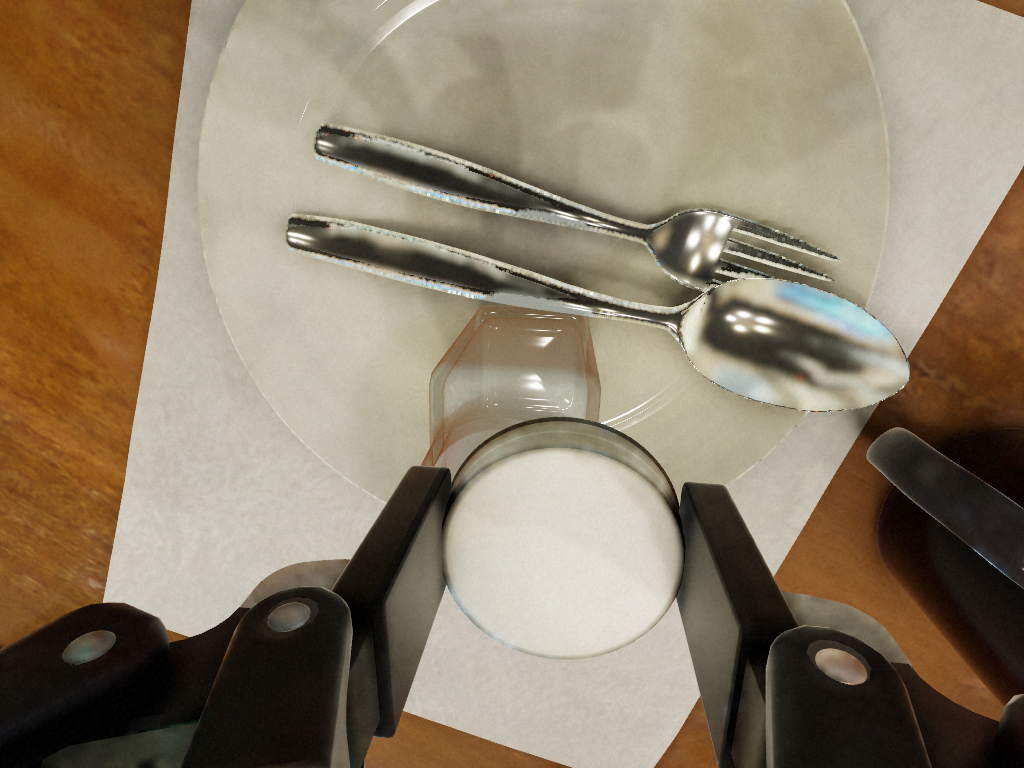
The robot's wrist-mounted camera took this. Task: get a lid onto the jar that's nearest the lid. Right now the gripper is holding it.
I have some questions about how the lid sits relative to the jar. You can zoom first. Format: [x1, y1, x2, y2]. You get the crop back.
[220, 228, 760, 768]
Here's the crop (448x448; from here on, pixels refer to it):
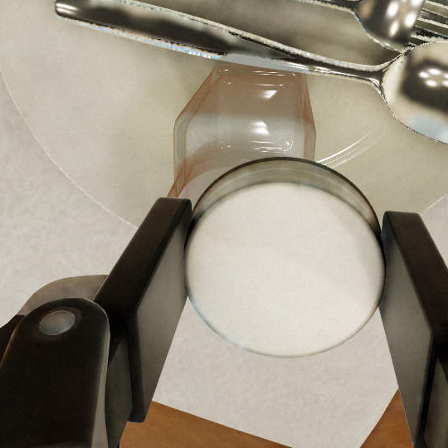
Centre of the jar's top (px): (234, 225)
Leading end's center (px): (282, 246)
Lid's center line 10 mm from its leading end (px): (281, 271)
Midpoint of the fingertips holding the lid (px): (282, 239)
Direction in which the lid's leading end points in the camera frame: [0.09, -0.29, 0.95]
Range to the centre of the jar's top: 12.5 cm
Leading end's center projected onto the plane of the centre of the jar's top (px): (283, 218)
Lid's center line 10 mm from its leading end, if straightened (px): (282, 272)
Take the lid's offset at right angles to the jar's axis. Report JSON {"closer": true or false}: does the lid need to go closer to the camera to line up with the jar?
{"closer": false}
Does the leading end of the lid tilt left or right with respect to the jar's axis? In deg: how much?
0°
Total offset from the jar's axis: 12.6 mm
